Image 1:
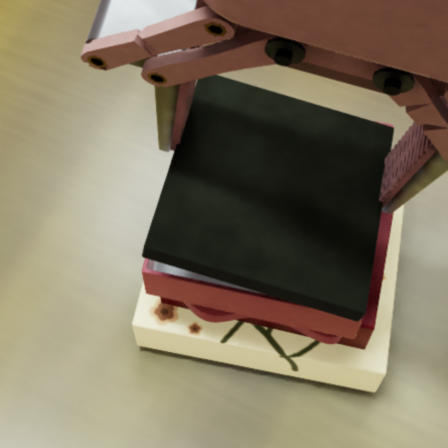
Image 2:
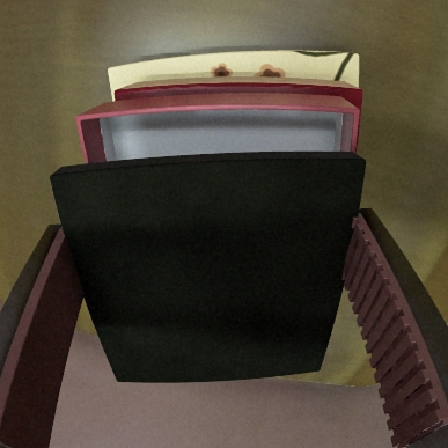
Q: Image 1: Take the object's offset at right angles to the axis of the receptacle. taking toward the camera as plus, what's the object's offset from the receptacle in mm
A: +7.8 mm
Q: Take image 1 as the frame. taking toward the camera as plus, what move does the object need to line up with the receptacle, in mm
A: -7.8 mm
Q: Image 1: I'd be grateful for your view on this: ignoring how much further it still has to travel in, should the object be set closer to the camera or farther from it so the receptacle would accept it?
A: farther
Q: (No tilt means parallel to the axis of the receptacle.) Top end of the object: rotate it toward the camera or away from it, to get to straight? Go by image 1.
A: Toward
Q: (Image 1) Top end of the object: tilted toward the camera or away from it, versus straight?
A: Away
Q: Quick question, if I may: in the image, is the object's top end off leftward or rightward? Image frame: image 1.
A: It is off 10° rightward.
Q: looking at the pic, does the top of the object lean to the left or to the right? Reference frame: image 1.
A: right
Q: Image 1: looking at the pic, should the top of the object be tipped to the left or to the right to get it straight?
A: left
